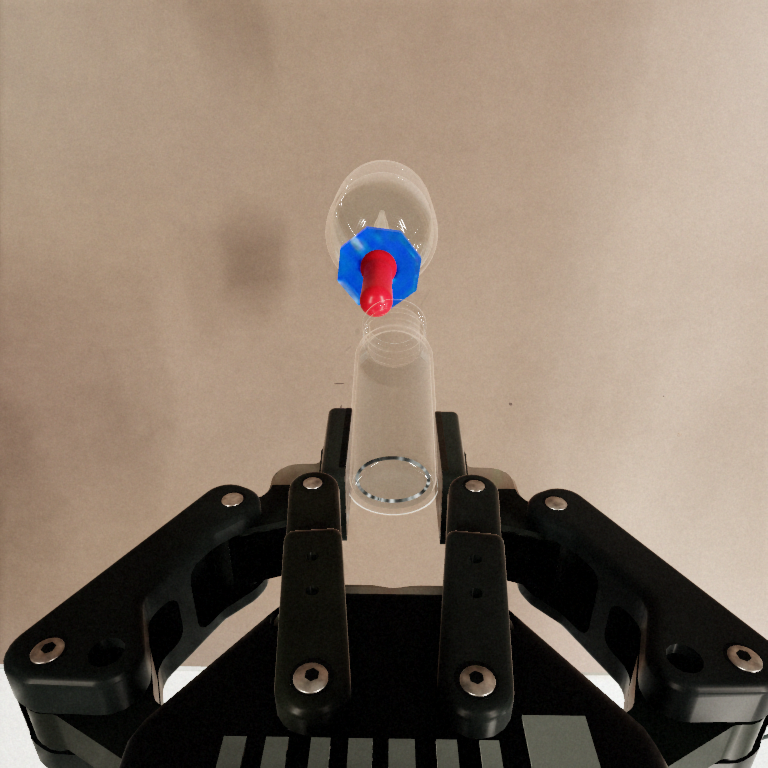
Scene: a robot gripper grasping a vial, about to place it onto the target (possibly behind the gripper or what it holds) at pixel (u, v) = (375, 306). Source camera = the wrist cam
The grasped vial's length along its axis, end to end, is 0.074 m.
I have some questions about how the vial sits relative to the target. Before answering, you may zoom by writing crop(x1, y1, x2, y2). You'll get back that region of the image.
crop(330, 270, 440, 380)
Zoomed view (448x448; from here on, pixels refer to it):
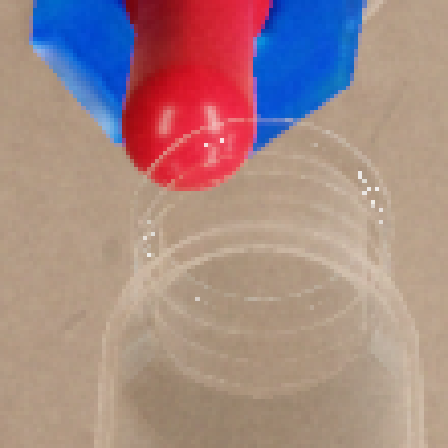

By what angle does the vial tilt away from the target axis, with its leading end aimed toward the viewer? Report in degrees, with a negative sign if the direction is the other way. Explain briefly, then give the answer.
Leading end at [262, 216]
20 mm back along its center line: [260, 367]
If it were straight, that would be at [261, 319]
The difference has a component of 51.9 px away from the viewer
At about 10.64 px/mm, that's 51.9 / 10.64 = 4.9 mm
Its tail end leans asin(4.9 / 20) = 14° that way, so its leading end points toward the viewer
=> 14

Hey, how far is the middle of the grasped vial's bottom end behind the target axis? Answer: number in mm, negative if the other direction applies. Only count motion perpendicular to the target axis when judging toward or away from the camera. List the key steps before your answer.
Leading end at [262, 216], target at [186, 147]
Gap along the axis ≈ 11.1 mm
Pushed straight on, it lands at [262, 166]
Its miss has a component of 15.5 px away from the viewer
Scale that way ≈ 9.91 px/mm
Offset = 15.5 / 9.91 = 1.6 mm
=> 1.6

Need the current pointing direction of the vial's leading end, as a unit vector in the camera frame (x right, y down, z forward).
[0.02, -0.70, 0.71]
